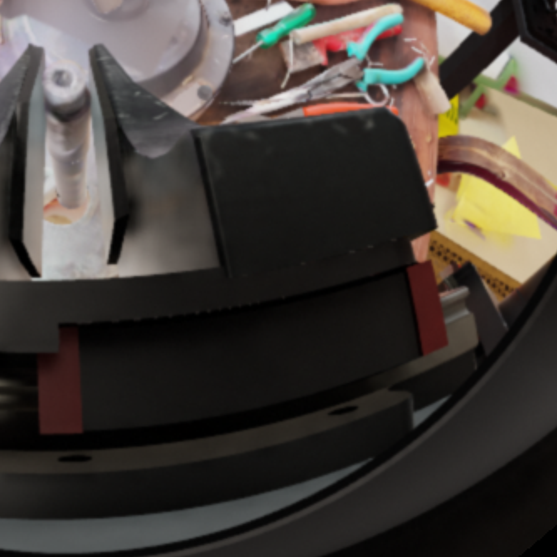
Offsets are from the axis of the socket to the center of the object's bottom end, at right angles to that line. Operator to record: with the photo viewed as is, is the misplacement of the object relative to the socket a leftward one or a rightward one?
Rightward

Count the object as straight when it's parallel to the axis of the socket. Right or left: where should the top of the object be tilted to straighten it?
right

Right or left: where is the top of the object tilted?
left
